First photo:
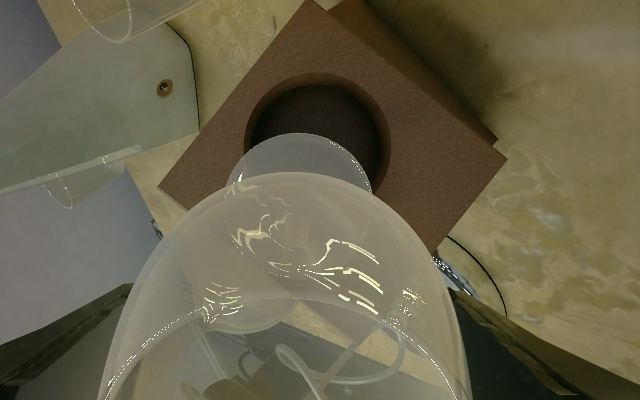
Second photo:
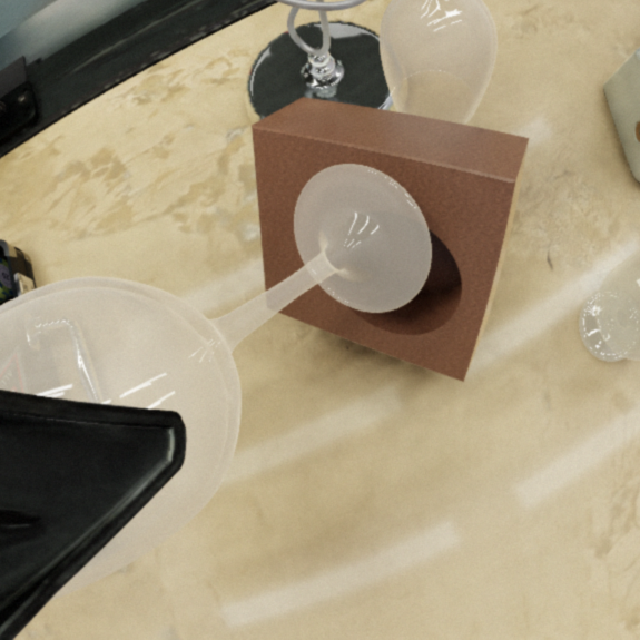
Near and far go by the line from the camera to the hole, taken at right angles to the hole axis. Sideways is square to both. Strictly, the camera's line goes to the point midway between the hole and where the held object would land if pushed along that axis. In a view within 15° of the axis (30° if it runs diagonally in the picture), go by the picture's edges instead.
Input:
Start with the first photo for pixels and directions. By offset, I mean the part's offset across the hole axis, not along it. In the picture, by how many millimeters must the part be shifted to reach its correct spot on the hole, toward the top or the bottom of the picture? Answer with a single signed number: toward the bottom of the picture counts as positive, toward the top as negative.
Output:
-29.8 mm

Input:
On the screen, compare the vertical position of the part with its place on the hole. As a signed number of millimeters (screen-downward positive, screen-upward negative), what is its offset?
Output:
+29.8 mm

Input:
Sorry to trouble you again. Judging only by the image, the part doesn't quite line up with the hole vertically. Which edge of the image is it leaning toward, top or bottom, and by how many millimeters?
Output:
Bottom, 29.8 mm

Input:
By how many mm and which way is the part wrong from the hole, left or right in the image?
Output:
9.6 mm left

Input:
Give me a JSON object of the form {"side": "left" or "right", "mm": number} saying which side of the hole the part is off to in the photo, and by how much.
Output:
{"side": "left", "mm": 9.6}

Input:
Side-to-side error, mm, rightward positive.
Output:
-9.6 mm

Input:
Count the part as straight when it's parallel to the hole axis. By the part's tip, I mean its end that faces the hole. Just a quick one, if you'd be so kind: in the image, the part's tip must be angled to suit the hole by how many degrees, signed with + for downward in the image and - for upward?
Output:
+10°

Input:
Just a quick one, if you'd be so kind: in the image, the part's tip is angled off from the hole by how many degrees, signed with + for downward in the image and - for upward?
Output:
-10°
